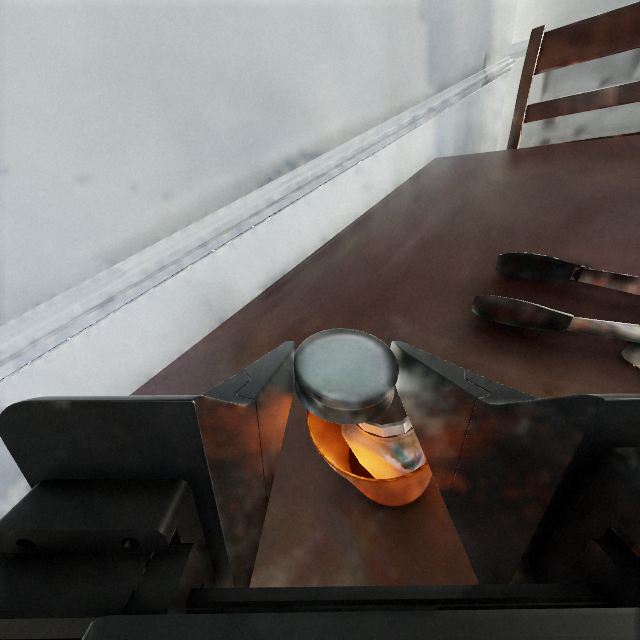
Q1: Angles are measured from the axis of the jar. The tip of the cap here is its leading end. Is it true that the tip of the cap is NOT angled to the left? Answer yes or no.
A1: no
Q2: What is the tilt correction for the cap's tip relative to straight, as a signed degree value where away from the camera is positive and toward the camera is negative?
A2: +6.0°
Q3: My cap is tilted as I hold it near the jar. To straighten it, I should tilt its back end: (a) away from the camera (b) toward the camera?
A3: b
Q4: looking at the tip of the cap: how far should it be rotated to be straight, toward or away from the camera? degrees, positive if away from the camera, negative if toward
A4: +6.0°
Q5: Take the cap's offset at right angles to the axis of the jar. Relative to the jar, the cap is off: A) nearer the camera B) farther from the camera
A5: A
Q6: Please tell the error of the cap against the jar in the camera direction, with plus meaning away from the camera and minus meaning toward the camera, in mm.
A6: -2 mm
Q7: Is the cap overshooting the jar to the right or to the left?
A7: left
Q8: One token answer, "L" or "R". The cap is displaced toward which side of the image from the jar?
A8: L
